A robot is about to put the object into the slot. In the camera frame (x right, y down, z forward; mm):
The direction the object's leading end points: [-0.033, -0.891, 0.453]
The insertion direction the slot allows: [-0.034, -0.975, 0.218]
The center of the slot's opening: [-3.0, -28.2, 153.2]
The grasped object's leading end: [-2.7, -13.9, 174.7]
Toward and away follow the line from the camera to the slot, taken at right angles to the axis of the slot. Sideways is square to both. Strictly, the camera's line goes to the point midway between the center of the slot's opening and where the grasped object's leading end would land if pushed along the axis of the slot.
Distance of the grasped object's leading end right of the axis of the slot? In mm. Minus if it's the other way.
0.2
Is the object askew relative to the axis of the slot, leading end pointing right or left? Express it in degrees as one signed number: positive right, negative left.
0.1
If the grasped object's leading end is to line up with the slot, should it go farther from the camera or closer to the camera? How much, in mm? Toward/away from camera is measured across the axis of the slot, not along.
24.1 mm closer
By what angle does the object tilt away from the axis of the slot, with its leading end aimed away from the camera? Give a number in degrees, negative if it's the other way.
14.4
